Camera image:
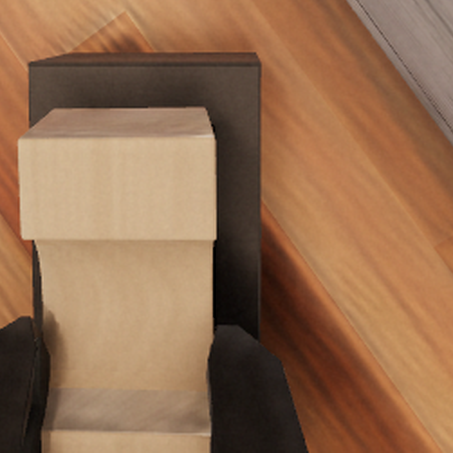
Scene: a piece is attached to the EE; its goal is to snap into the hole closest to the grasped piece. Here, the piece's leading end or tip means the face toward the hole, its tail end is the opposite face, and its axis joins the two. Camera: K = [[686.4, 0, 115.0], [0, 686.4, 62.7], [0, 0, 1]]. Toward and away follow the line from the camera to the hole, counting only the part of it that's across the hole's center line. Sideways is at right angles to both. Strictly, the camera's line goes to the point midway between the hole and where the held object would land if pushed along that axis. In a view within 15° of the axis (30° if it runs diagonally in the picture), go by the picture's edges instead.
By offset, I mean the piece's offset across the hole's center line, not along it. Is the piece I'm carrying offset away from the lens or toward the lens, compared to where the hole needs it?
It's offset toward the lens.
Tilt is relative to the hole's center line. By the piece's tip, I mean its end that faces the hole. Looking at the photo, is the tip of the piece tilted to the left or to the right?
To the left.
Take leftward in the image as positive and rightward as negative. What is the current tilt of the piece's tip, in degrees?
5°
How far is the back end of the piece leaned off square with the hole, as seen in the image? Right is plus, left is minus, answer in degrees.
5°
